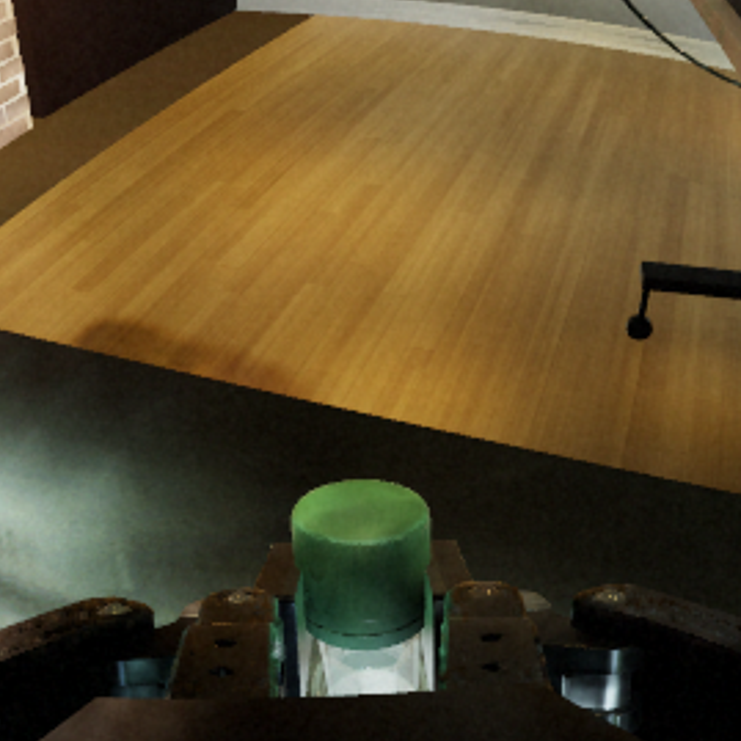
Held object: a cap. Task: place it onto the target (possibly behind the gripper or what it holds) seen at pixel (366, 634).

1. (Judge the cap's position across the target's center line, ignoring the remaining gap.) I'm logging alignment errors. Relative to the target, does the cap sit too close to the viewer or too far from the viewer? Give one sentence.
It sits too far from the viewer.
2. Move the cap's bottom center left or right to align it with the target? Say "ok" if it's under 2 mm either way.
ok
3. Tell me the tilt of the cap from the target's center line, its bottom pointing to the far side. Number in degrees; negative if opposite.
-19
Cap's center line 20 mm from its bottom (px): [360, 522]
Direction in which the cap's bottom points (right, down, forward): [0.01, 0.94, 0.35]
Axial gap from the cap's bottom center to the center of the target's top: 5 mm
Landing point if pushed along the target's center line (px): [365, 627]
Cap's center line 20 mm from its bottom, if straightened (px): [361, 546]
